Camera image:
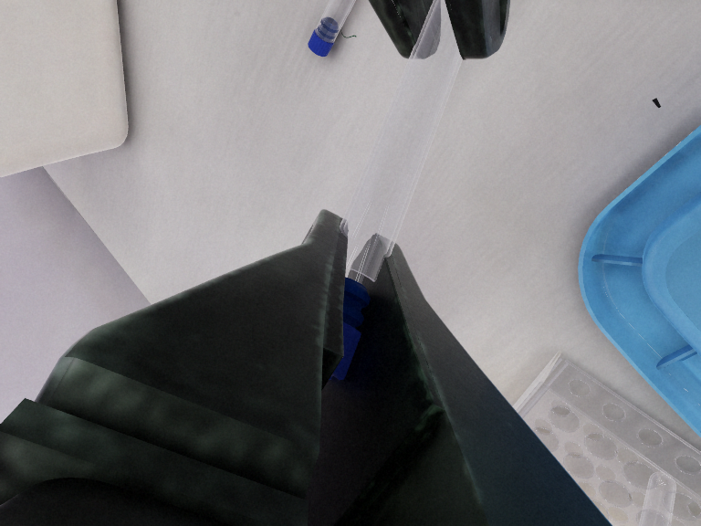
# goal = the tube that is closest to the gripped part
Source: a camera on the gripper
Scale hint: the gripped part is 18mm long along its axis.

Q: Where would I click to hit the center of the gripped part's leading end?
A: (349, 284)
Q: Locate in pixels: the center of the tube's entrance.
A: (351, 276)
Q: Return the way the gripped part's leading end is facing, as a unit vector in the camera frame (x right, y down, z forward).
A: [0.34, -0.87, 0.35]
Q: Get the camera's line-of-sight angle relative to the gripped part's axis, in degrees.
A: 72
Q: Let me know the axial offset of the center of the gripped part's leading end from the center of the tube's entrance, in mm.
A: 2
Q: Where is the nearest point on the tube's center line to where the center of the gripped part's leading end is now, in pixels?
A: (347, 286)
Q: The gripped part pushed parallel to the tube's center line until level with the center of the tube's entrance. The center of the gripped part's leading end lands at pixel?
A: (353, 274)
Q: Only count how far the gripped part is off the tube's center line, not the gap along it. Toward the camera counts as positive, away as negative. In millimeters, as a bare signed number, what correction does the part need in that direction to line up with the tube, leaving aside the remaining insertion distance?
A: -2
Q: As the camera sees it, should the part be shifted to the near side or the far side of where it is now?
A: the far side
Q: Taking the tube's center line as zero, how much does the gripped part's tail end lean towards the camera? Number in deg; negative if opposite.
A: 6
